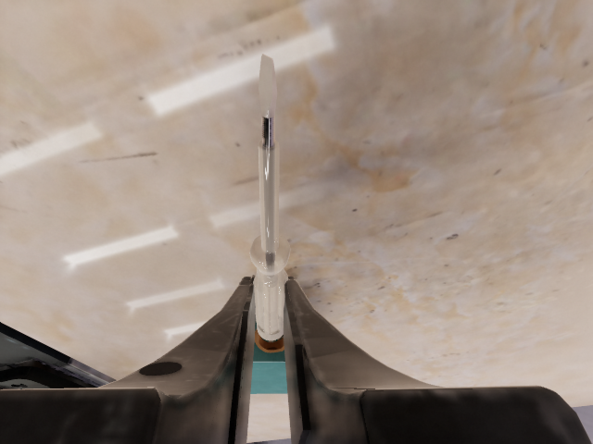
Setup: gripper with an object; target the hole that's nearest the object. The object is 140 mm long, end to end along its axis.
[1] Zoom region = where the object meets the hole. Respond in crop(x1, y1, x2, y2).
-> crop(210, 260, 320, 370)
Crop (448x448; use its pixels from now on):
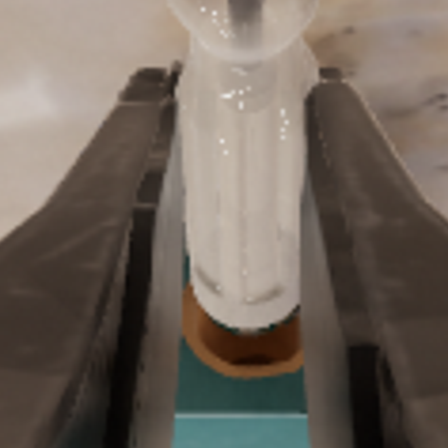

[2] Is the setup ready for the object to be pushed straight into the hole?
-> Not yet. Tilt the object's tail end 5 degrees farther from the camera, pivoting on its leading end. Shift the object 2.1 mm farther from the camera. Then slide it straight in.
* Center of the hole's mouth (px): (254, 310)
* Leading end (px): (250, 291)
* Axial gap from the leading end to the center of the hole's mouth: 9.7 mm
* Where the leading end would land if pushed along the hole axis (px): (251, 326)
